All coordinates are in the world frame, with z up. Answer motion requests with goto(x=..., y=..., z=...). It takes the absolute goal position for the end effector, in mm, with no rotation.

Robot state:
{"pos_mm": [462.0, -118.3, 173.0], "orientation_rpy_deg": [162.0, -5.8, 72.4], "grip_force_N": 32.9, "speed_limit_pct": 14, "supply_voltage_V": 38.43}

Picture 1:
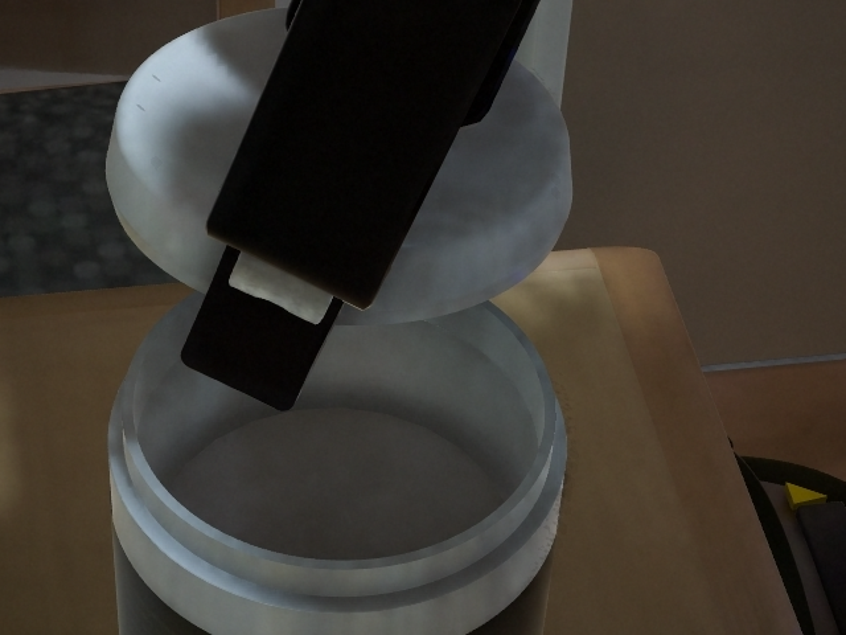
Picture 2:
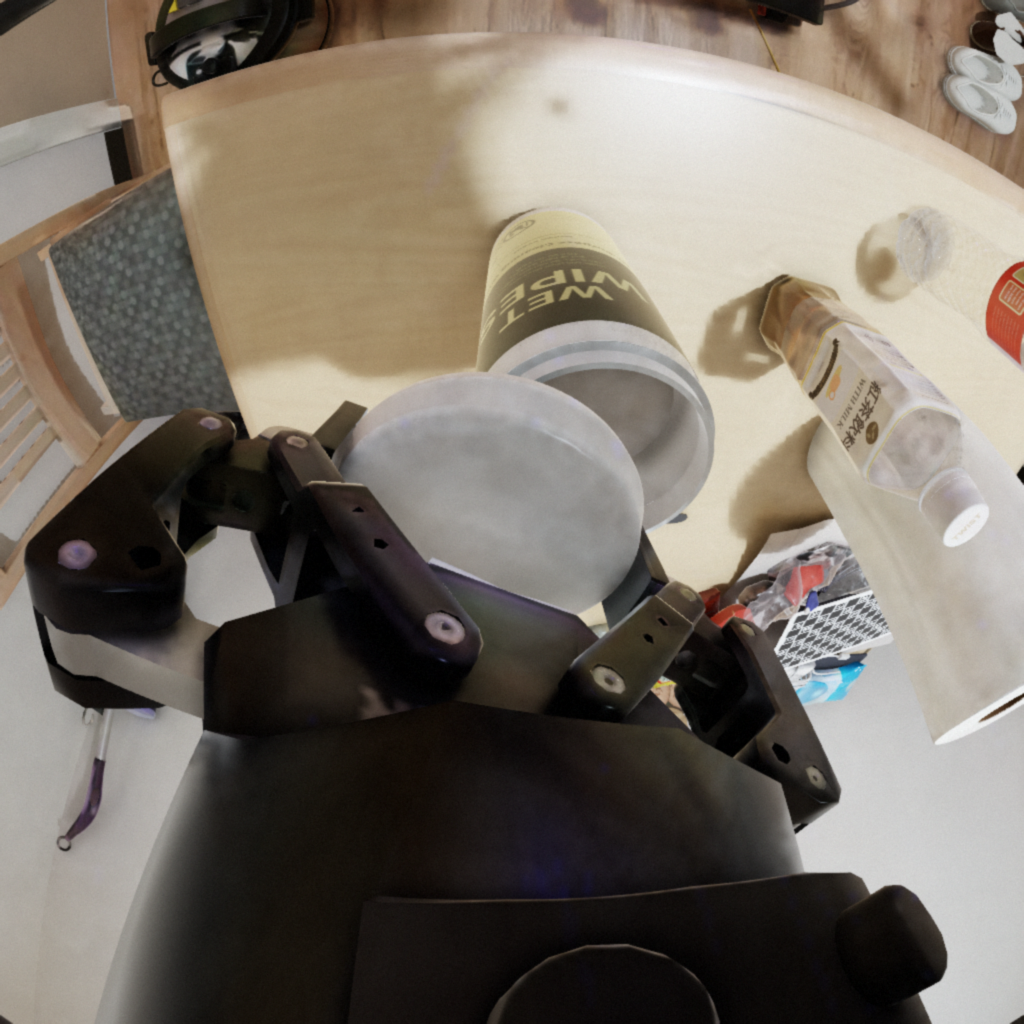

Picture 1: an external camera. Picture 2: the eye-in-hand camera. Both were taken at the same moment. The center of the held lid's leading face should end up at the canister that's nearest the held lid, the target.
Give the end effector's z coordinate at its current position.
173.0

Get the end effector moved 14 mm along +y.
goto(x=462.0, y=-104.3, z=173.0)

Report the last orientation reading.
[162.0, -5.8, 72.4]

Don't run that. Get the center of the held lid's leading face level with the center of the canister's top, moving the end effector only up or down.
goto(x=462.0, y=-118.3, z=151.8)
